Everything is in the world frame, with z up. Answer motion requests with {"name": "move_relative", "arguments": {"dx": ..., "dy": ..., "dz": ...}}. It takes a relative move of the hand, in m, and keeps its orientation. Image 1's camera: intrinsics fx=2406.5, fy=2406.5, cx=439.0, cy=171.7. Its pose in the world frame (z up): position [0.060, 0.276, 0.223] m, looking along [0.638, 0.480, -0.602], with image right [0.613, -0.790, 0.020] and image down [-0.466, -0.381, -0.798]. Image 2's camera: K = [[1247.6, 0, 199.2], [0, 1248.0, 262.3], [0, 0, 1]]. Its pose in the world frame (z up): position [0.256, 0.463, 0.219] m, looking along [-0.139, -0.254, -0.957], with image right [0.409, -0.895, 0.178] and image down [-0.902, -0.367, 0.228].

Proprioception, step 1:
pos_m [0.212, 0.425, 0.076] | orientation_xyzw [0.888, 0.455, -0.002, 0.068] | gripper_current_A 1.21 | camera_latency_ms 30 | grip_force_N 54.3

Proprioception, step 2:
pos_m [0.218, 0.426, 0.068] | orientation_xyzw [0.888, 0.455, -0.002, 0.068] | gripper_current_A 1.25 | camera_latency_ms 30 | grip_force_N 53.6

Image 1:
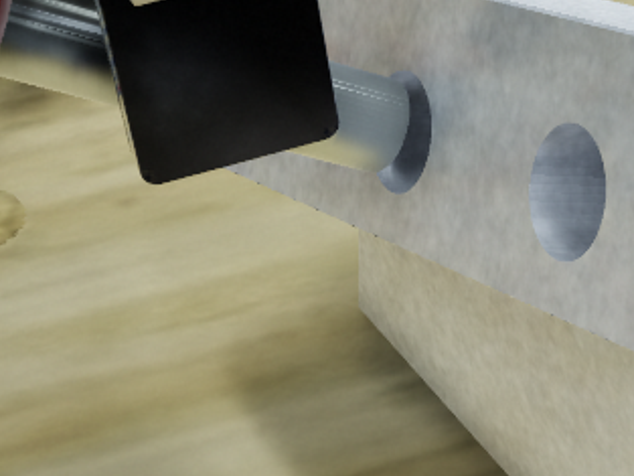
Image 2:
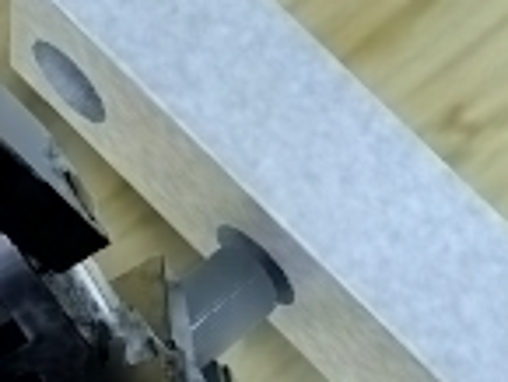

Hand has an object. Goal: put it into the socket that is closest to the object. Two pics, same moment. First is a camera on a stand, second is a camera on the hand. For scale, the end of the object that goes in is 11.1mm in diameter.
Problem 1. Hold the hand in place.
{"name": "move_relative", "arguments": {"dx": 0.000, "dy": 0.000, "dz": 0.000}}
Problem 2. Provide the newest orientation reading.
[0.888, 0.455, -0.002, 0.068]
